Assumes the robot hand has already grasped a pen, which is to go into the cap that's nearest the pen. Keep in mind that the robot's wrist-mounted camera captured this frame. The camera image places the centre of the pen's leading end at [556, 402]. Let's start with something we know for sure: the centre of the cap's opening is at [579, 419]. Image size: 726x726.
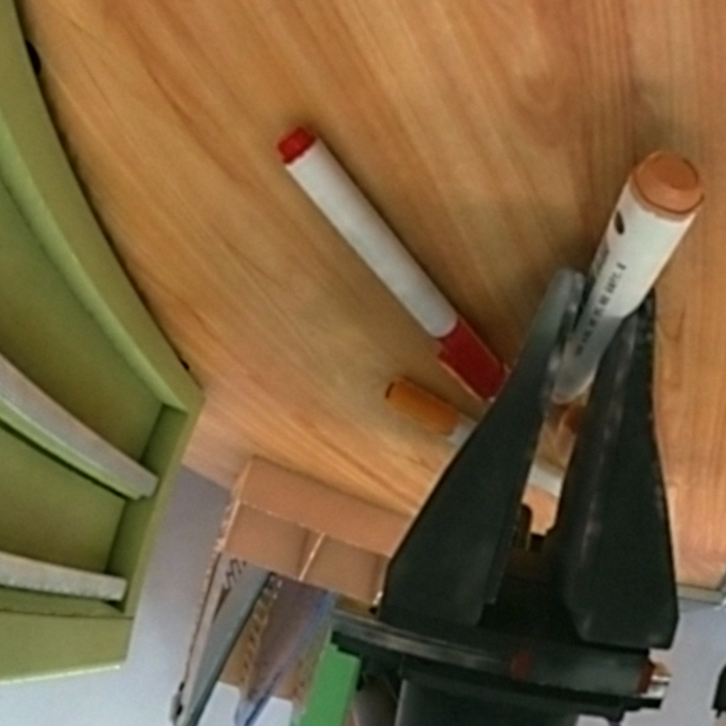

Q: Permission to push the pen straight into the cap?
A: No. Tilt the pen's back end 4.6° left and 5.9° farther from the camera, pivoting on its leading end. Move the pen 10 mm right. Then slide it straight in.
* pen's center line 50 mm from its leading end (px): [586, 343]
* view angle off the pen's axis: 20.6°
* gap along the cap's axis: 8 mm
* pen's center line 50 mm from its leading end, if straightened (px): [577, 322]
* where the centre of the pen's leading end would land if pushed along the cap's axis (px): [553, 412]
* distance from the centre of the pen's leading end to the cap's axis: 10 mm
